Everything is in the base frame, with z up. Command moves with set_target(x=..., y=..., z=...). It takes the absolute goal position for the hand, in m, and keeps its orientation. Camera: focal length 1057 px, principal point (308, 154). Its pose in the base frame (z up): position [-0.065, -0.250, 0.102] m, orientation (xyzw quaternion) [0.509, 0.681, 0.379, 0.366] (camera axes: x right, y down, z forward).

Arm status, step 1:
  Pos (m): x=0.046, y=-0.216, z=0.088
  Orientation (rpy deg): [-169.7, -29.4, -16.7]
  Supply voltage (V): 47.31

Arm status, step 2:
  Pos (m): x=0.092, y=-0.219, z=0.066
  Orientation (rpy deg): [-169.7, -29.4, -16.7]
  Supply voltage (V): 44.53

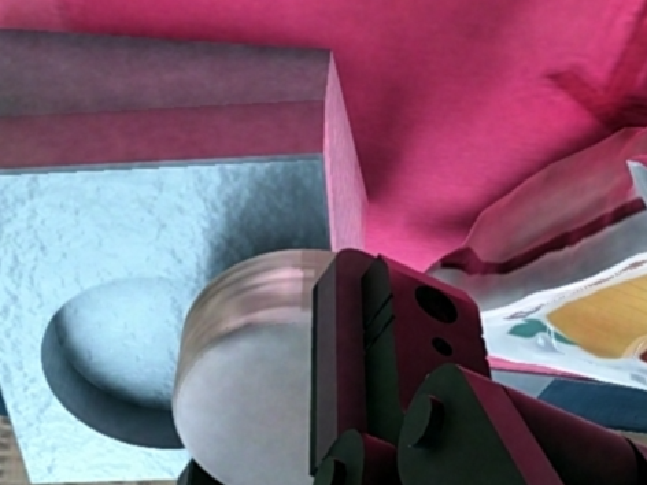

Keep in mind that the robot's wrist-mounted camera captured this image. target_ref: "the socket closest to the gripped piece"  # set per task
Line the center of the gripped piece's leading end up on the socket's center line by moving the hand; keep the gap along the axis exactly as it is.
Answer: set_target(x=0.110, y=-0.241, z=0.076)
